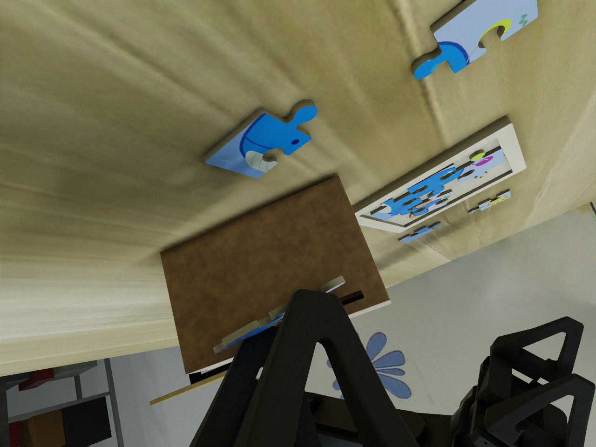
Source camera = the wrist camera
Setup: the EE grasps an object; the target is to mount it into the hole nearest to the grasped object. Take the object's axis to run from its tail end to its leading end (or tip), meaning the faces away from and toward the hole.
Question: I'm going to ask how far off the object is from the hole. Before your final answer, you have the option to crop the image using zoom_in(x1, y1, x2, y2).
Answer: zoom_in(240, 220, 420, 400)
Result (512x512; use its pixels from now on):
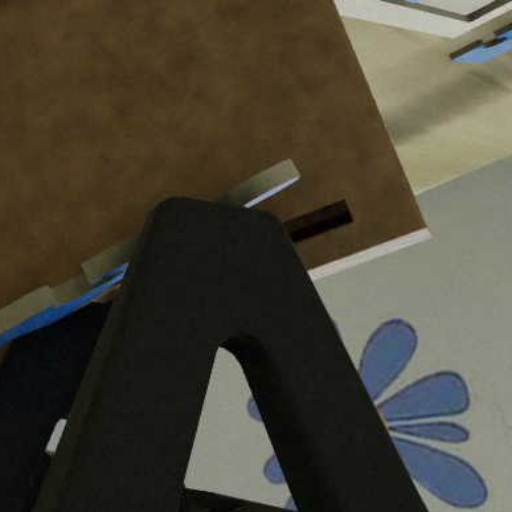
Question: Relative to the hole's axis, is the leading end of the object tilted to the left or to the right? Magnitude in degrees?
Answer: 0°
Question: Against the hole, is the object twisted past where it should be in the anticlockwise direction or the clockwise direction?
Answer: anticlockwise
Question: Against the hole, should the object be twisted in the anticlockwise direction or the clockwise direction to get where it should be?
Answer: clockwise
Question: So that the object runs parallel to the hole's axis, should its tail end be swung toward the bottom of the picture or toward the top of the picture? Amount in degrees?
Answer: Up, 6°
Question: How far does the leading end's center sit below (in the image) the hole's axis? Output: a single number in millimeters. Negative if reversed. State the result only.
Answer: 0.0
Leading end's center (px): (143, 263)
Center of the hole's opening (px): (191, 268)
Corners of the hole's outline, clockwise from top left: (38, 314), (344, 199), (353, 221), (45, 336)
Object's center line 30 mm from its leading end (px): (63, 286)
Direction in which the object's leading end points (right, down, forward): [0.27, 0.14, 0.95]
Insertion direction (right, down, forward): [0.26, 0.25, 0.93]
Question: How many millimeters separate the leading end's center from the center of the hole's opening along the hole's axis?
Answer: Unclear when looking along the axis: roughly 18 to 37 mm. A side view would settle it.
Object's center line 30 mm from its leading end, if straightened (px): (65, 254)
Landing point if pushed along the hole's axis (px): (195, 268)
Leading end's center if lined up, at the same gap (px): (138, 263)
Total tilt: 6°
